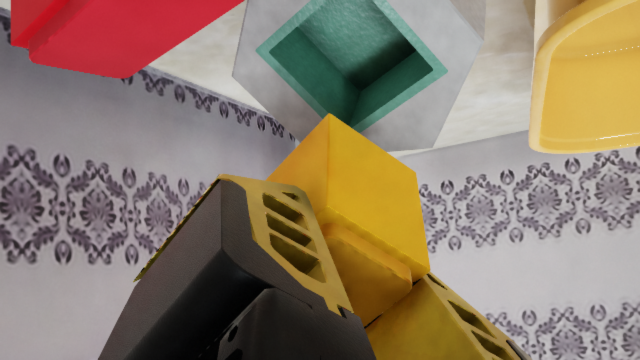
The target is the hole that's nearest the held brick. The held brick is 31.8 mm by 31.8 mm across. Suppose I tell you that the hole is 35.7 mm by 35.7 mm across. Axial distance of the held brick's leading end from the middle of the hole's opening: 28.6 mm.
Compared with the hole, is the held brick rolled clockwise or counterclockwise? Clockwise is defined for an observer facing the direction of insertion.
Counterclockwise

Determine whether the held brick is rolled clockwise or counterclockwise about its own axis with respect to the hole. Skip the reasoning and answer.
Counterclockwise

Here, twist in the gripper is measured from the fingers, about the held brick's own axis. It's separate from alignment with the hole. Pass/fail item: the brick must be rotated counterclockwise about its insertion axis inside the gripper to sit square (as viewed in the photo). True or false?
True

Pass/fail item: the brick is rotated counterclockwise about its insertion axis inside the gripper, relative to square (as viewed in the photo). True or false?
False

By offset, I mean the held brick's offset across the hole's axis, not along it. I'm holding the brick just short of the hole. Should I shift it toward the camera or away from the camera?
I should shift it toward the camera.

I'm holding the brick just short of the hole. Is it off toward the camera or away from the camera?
It's off away from the camera.

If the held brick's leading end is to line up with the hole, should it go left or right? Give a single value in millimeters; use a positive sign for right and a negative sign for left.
-8.6

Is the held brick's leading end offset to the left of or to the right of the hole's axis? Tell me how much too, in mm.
8.6 mm right

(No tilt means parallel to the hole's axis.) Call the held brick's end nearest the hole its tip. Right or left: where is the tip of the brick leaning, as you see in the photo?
left

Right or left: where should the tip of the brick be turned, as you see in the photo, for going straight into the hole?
right

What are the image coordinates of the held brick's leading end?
[337, 178]

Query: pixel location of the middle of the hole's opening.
[349, 60]

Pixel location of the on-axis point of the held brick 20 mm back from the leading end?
[337, 225]

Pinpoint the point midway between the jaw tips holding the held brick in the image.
[339, 234]

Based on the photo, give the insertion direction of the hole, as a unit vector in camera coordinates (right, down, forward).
[0.22, -0.59, 0.77]

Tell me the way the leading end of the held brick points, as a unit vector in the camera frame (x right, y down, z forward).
[0.02, -0.61, 0.79]

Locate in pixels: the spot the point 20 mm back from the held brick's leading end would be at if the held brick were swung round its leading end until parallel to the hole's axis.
[322, 224]

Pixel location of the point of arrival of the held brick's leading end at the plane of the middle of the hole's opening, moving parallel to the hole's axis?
[355, 125]

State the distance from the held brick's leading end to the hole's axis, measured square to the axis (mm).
22.8
